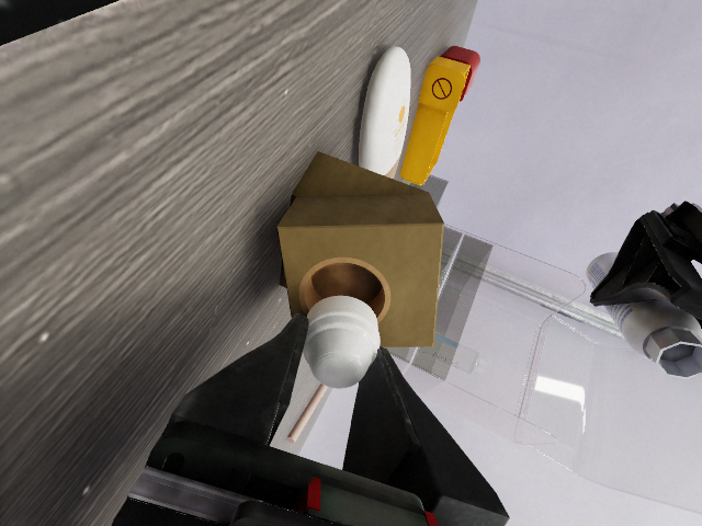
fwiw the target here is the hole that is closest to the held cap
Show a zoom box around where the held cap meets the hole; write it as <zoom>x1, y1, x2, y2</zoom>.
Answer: <zoom>220, 250, 400, 430</zoom>
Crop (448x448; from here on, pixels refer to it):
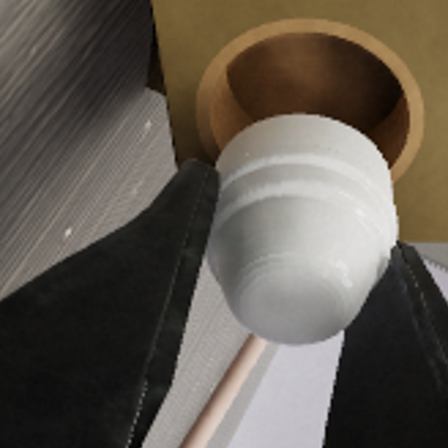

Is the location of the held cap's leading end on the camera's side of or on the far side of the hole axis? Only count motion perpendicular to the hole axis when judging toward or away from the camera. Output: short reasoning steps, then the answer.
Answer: Leading end at (302, 186), hole at (309, 120)
Gap along the axis ≈ 1.7 mm
Pushed straight in, it lands at (303, 181)
Its miss has a component of 61.0 px away from the camera
Scale that way ≈ 4.33 px/mm
Offset = 61.0 / 4.33 = 14.1 mm
Final answer: Far side

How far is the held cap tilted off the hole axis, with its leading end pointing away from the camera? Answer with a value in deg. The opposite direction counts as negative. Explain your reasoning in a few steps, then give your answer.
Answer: If it were straight, the held cap would be seen about 39° from end-on
It's seen about 39° from end-on
Its back end leans 39 - 39 = 0°
Final answer: 0
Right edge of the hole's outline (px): (408, 133)
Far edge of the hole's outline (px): (299, 198)
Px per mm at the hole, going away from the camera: 4.5
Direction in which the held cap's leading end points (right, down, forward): [0.04, -0.48, 0.88]
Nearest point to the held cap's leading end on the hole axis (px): (308, 125)
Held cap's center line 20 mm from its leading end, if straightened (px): (292, 261)
